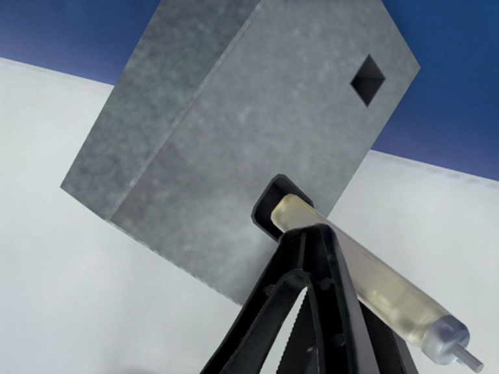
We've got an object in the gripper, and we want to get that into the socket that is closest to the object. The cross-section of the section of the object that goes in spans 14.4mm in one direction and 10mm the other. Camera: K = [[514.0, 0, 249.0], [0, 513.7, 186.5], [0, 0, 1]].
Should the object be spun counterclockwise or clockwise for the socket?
Clockwise

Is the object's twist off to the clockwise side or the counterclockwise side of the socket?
counterclockwise

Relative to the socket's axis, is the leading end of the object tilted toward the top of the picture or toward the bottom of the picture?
Up

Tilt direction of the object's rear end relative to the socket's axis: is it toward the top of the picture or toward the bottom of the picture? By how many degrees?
12° down

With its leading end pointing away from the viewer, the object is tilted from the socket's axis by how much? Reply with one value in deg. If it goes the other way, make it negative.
2

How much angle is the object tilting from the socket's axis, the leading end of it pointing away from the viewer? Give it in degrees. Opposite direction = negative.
2

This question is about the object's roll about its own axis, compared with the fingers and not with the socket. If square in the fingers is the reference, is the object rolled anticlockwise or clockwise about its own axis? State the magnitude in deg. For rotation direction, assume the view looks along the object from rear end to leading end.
1° clockwise

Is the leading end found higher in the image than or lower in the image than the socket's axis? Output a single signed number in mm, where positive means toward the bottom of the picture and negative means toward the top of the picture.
0

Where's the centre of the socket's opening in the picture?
(284, 211)

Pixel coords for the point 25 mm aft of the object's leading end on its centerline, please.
(344, 257)

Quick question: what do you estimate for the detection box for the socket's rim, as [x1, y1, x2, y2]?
[250, 172, 314, 248]

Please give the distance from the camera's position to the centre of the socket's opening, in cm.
14.9 cm

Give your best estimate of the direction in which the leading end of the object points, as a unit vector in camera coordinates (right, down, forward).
[-0.47, -0.40, 0.79]

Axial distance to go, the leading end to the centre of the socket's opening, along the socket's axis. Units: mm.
3 mm

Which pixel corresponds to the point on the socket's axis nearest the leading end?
(290, 214)

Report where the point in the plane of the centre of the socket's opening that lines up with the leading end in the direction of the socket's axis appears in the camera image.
(284, 211)
